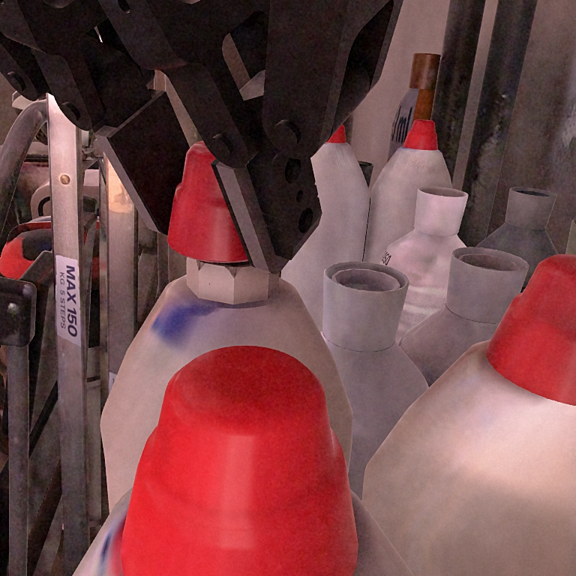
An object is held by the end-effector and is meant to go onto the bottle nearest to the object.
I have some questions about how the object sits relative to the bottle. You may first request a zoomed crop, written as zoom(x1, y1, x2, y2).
zoom(150, 160, 340, 350)
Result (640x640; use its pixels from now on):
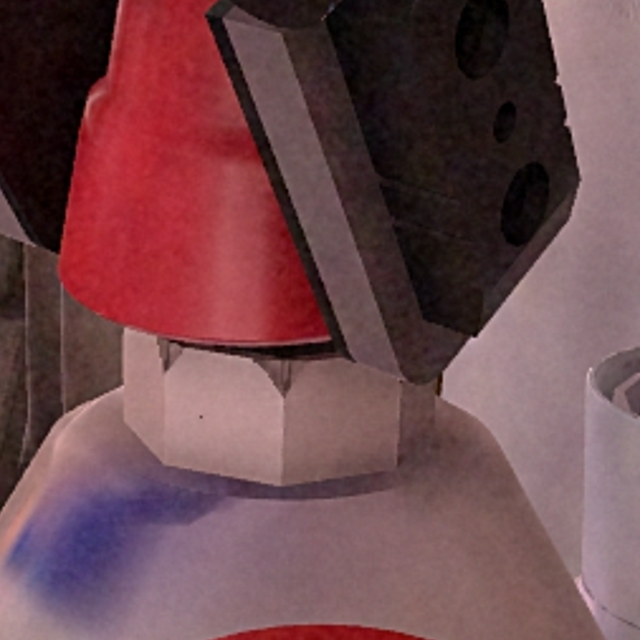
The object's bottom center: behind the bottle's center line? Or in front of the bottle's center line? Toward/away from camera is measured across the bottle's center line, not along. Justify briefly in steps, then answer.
Bottom at (260, 270), bottle at (283, 308)
Gap along the axis ≈ 4.5 mm
Pushed straight on, it lands at (259, 318)
Its miss has a component of 10.9 px toward the viewer
Scale that way ≈ 3.57 px/mm
Offset = 10.9 / 3.57 = 3.1 mm
=> In front
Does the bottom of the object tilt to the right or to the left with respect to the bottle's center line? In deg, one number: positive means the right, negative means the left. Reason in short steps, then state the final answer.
Bottom at (260, 270)
10 mm back along its center line: (257, 162)
If it were straight, that would be at (262, 160)
The difference has a component of 5.1 px to the left
At about 11.65 px/mm, that's 5.1 / 11.65 = 0.4 mm
Its top leans asin(0.4 / 10) = 2° that way, so its bottom points to the right
=> 2
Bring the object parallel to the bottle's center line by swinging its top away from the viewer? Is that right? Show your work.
If it were straight, the object would be seen about 72° from end-on
It's seen about 68° from end-on
Its top leans 72 - 68 = 4° toward the viewer, so its bottom points away from the viewer
=> Yes
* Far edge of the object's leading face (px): (262, 203)
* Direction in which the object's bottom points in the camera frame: [-0.03, 0.89, 0.45]
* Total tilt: 5 degrees
